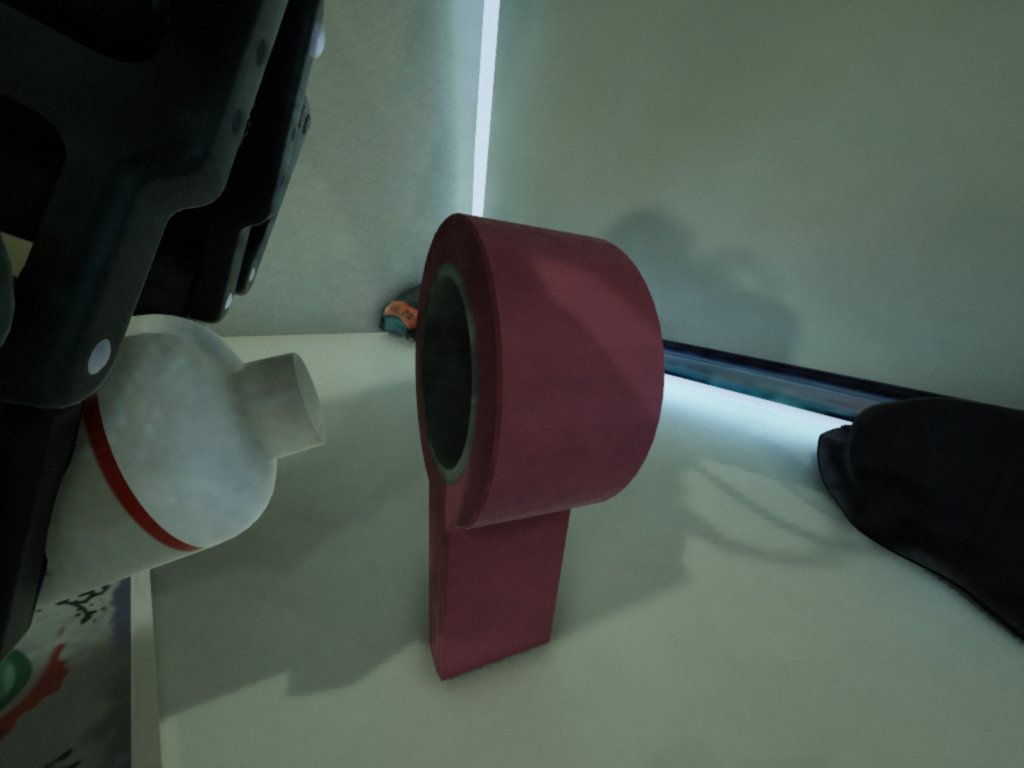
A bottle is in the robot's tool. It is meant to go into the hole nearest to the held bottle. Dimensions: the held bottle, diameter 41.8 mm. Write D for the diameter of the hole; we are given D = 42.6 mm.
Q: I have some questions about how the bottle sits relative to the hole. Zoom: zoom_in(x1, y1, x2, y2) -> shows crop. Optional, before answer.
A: zoom_in(0, 20, 550, 570)
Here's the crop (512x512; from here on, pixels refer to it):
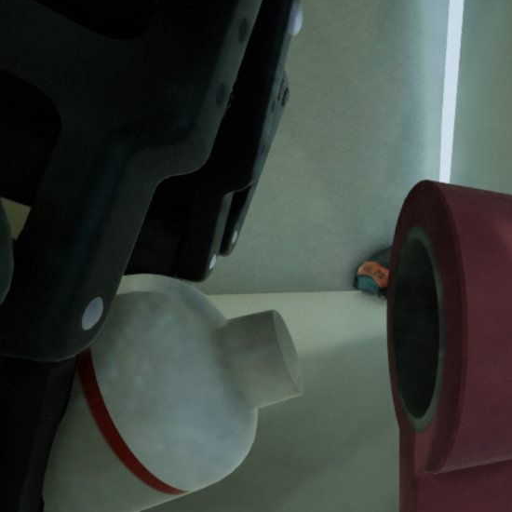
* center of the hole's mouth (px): [411, 329]
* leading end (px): [289, 352]
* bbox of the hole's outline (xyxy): [393, 238, 439, 418]
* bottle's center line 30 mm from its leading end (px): [113, 399]
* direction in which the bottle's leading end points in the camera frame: [0.90, -0.28, 0.33]
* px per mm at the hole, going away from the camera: 1.0
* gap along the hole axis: 26.1 mm
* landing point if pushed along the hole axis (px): [410, 347]
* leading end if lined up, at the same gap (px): [288, 330]
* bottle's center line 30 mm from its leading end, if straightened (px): [97, 358]
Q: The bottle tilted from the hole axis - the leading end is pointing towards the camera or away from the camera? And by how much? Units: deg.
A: towards, 4°
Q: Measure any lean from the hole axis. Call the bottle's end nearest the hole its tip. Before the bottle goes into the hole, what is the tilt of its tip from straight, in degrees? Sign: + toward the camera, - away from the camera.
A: +4°
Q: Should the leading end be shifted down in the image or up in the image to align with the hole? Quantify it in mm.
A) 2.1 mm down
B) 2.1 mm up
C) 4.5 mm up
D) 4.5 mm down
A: C
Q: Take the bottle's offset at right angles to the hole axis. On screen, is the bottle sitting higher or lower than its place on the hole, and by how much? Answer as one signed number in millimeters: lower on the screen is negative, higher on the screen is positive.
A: -4.5 mm
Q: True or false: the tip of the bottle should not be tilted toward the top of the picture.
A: True
